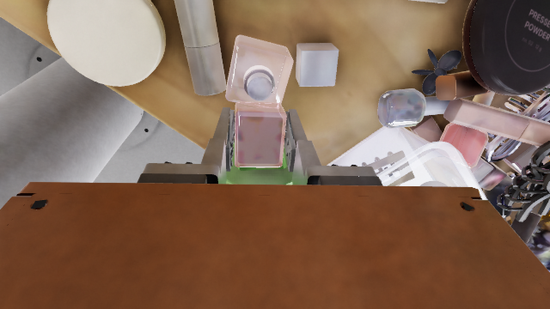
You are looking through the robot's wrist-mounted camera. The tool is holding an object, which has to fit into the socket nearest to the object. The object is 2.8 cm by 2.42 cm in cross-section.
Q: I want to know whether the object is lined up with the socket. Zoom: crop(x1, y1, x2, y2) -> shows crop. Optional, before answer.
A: crop(200, 90, 320, 210)
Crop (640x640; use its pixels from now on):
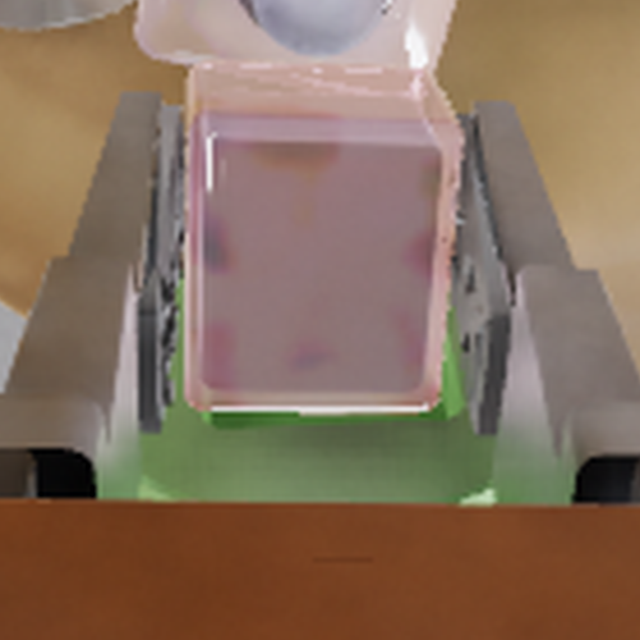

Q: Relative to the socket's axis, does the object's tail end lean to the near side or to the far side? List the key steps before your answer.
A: If it were straight, the object would be seen about 57° from end-on
It's seen about 64° from end-on
Its tail end leans 64 - 57 = 7° to the far side, so its leading end points to the near side
Final answer: Far side

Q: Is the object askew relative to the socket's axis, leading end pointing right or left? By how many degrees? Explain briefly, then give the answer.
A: Leading end at (306, 368)
30 mm back along its center line: (319, 118)
If it were straight, that would be at (299, 131)
The difference has a component of 21.1 px right
At about 9.42 px/mm, that's 21.1 / 9.42 = 2.2 mm
Its tail end leans asin(2.2 / 30) = 4° that way, so its leading end points left
Final answer: Left, 4°

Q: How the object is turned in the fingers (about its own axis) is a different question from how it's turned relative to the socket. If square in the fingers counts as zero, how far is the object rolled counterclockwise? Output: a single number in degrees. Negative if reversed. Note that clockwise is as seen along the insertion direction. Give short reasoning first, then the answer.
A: Across its leading end, its midline runs from (183, 367) to (426, 369)
Square in the fingers, that would run from (183, 364) to (427, 372)
So it's rolled about 3° counterclockwise
Final answer: 3

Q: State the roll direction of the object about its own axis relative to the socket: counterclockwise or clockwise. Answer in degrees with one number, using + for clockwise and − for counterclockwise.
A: -2

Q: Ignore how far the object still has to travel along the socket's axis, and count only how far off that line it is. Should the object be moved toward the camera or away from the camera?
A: away from the camera

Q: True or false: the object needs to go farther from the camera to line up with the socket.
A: True
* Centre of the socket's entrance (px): (328, 361)
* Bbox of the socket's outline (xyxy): [201, 301, 466, 429]
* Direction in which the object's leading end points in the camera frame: [-0.07, 0.91, 0.42]
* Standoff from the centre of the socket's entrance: 5.1 mm
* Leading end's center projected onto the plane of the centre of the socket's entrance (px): (307, 404)
